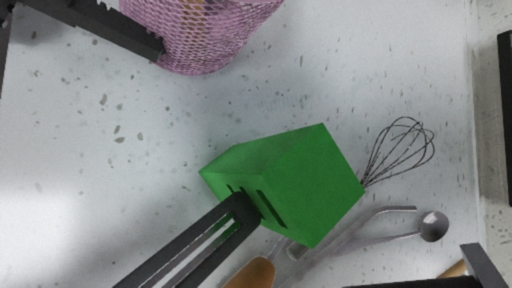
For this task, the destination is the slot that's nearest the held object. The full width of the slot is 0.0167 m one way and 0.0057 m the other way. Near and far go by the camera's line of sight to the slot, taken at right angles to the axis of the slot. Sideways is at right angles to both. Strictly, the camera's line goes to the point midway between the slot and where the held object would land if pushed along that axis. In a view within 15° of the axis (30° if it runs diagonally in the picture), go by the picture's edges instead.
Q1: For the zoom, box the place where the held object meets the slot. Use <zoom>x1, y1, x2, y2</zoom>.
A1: <zoom>160, 138, 310, 288</zoom>
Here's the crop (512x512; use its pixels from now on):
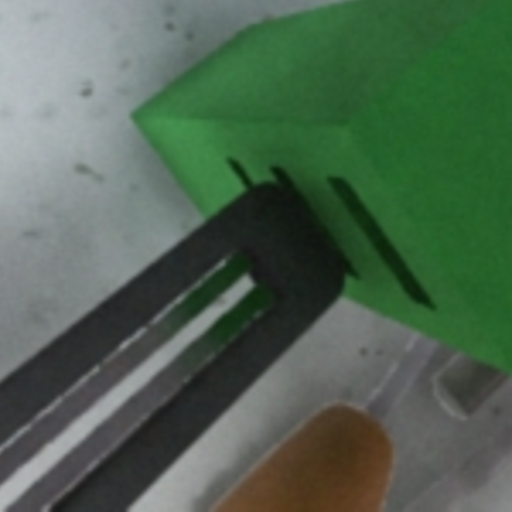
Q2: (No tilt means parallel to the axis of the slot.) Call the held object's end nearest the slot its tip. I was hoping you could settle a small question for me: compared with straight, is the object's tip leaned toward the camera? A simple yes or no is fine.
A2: No
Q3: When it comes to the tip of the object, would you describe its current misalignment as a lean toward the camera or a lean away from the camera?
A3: Away
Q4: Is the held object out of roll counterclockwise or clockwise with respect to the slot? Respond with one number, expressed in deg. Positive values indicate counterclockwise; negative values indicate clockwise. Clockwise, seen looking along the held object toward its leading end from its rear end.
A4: 13.9
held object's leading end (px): [308, 228]
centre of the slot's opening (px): [314, 222]
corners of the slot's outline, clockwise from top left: [266, 164], [283, 167], [364, 281], [344, 273]
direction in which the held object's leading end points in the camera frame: [0.61, -0.40, 0.68]
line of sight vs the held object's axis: 55.6°
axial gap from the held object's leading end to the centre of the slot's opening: 1.1 mm
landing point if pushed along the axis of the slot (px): [315, 222]
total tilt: 21.8°
